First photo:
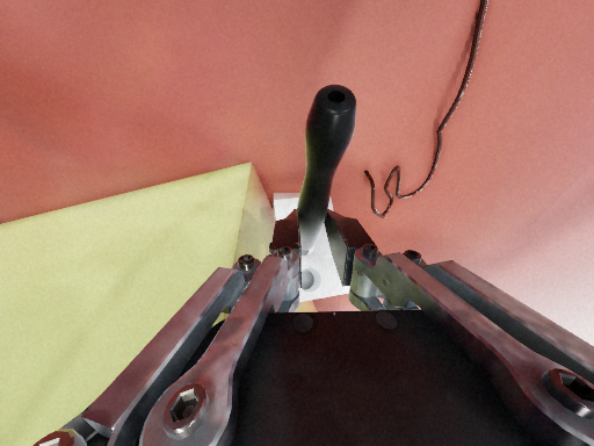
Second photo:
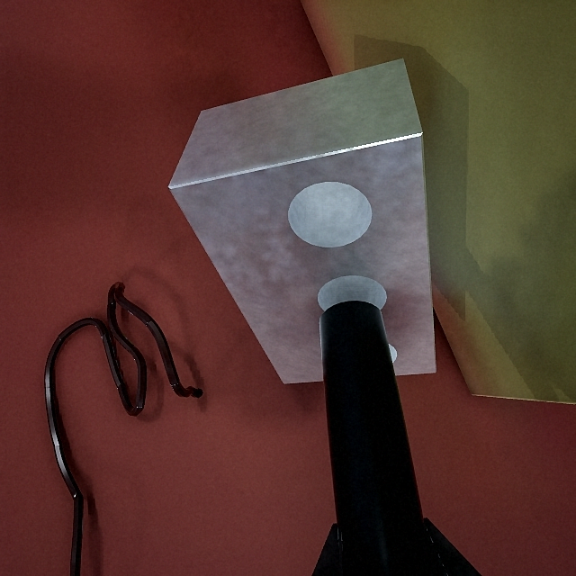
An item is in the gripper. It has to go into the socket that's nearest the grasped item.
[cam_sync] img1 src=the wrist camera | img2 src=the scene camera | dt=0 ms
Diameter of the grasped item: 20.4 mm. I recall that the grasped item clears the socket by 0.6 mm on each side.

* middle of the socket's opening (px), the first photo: (303, 244)
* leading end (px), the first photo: (305, 240)
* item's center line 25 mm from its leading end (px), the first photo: (306, 232)
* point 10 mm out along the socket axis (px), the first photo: (305, 242)
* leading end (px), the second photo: (350, 317)
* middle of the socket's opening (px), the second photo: (351, 298)
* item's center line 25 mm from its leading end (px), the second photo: (361, 392)
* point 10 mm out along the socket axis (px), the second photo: (352, 324)
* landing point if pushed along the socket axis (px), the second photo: (349, 304)
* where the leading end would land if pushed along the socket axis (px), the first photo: (304, 241)

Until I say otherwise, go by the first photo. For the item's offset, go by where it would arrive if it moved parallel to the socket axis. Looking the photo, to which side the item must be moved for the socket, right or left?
Left

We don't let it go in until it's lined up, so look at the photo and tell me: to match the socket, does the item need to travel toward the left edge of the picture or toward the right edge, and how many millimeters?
Toward the left edge, 0.7 mm

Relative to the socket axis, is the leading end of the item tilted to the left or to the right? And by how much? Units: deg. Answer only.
6° right

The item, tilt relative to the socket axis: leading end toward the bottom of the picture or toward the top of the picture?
down

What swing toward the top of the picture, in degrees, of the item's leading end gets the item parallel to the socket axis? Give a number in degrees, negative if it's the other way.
5

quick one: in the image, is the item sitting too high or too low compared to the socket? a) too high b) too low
a

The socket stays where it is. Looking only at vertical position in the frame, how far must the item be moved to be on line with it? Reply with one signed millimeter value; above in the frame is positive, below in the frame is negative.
-3.0 mm

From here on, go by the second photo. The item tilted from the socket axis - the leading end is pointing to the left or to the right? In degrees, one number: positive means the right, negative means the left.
-6
